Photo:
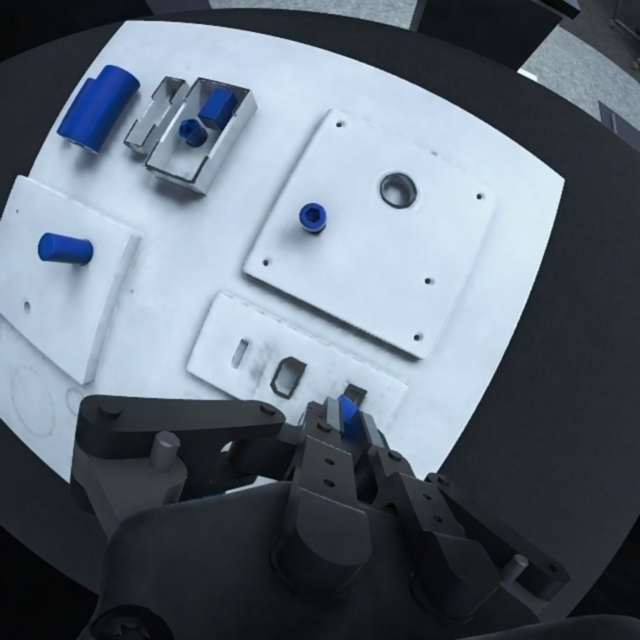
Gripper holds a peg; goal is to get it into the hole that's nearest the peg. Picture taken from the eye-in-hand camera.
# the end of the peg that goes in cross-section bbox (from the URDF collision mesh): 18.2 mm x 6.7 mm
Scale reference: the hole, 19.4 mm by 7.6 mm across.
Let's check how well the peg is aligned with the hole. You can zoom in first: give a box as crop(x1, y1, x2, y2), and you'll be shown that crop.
crop(290, 340, 390, 440)
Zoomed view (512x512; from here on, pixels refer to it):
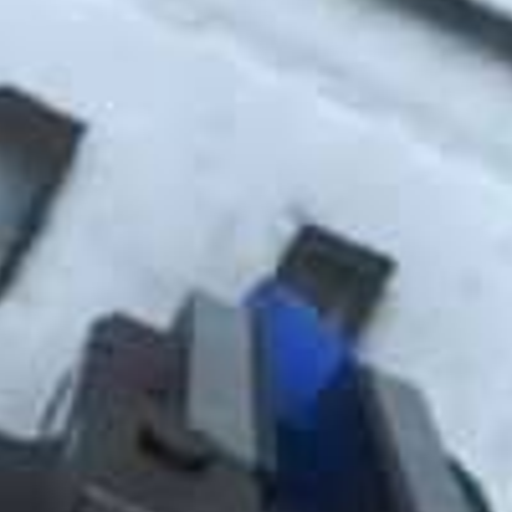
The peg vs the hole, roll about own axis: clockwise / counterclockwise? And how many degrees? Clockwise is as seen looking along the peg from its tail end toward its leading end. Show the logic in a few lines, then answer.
Across its leading end, its midline runs from (209, 341) to (261, 379)
Matched to the hole, that would run from (206, 347) to (264, 374)
So it's rolled about 12° clockwise
=> 12° clockwise
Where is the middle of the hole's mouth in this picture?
(298, 339)
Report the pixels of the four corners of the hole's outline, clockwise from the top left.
(308, 246), (372, 276), (288, 428), (225, 400)
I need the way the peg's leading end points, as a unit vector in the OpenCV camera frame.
[0.02, -0.05, 1.00]
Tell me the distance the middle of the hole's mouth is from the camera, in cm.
17.8 cm
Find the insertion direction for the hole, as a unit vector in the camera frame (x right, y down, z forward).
[0.02, -0.07, 1.00]
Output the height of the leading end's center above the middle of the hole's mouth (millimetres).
7.7
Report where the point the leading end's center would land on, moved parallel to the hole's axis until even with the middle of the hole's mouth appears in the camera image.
(233, 336)
